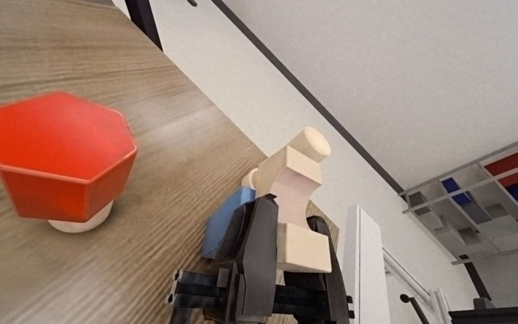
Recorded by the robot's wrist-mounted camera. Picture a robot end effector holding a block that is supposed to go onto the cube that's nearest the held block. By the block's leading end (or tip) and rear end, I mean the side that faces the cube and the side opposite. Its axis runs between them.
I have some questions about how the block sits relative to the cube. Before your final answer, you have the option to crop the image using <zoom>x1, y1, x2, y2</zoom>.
<zoom>150, 90, 330, 270</zoom>
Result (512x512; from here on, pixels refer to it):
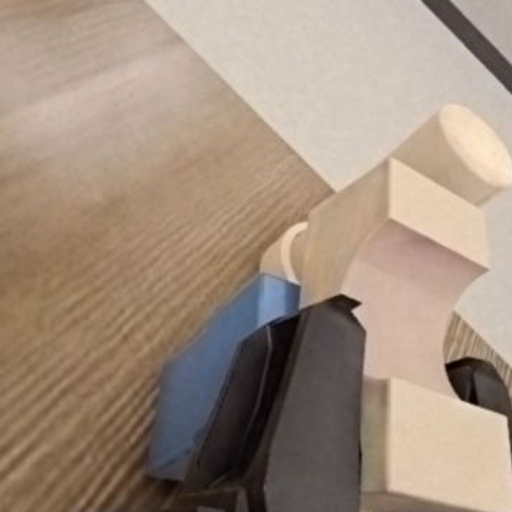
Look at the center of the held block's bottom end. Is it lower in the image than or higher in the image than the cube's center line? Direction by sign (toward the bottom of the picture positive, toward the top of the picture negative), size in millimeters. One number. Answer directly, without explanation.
+5.5
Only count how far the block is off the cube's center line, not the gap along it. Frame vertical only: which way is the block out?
Toward the bottom
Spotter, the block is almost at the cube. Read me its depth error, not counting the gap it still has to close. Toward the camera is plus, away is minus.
-2.3 mm
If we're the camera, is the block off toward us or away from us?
away from us
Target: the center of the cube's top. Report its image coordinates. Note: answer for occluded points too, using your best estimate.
(314, 344)
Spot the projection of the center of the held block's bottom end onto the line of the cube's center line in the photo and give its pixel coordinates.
(330, 334)
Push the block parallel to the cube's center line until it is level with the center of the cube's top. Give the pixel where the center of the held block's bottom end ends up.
(333, 362)
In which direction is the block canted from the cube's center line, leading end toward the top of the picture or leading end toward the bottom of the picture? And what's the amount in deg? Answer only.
up, 7°
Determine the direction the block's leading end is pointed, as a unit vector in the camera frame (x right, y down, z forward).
[-0.60, 0.41, 0.69]
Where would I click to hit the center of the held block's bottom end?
(349, 352)
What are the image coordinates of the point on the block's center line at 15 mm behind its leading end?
(397, 334)
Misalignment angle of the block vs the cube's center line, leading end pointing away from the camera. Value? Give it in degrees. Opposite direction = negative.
+4
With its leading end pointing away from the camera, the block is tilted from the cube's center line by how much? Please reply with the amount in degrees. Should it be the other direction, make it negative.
+4
